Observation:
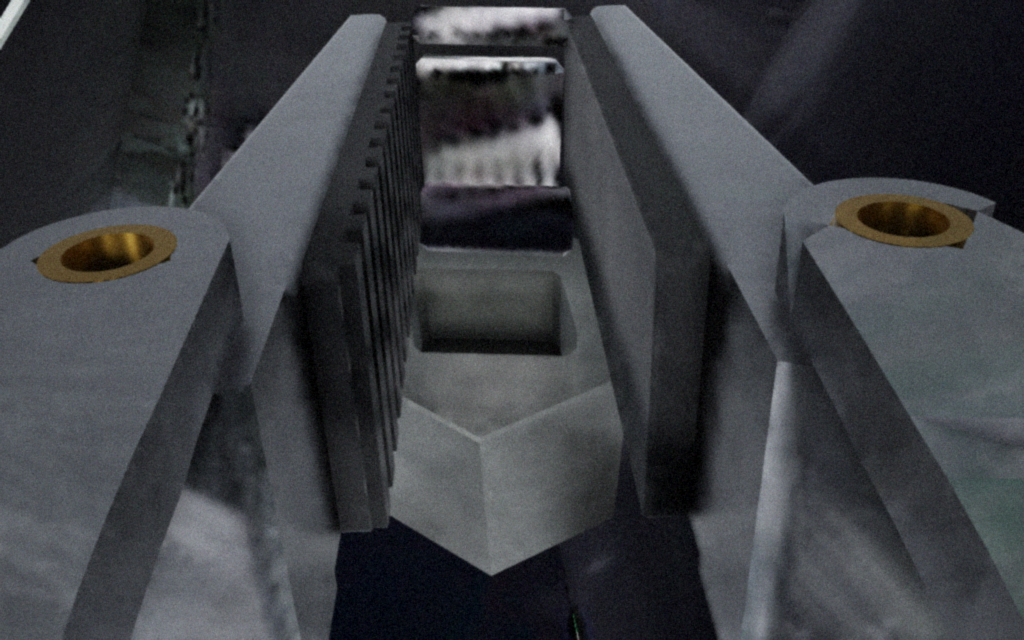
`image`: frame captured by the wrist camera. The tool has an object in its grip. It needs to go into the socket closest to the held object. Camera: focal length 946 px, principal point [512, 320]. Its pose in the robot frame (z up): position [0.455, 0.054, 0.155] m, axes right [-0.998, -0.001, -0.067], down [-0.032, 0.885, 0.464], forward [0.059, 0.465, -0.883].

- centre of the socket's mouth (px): [491, 309]
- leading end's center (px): [492, 244]
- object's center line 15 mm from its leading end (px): [494, 123]
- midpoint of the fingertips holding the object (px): [492, 108]
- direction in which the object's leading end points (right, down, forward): [-0.02, 0.91, 0.42]
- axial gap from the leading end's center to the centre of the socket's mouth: 12.3 mm
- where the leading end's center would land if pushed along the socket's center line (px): [496, 310]

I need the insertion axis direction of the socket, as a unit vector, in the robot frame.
[0.00, 0.93, -0.36]

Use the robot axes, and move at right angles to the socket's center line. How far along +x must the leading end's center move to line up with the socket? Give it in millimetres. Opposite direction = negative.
0.6

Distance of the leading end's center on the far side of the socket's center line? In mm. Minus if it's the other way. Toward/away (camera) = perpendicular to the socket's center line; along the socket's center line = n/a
-0.1

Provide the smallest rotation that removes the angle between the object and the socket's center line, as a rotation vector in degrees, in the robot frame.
[-24, 0, 1]

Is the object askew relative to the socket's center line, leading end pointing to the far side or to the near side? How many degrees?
23° to the near side

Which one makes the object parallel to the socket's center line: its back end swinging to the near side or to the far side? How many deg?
23° to the near side

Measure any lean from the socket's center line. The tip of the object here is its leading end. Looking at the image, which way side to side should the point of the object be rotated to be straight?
Right

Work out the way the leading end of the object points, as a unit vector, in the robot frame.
[0.02, 1.00, 0.05]
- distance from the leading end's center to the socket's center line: 0.6 mm
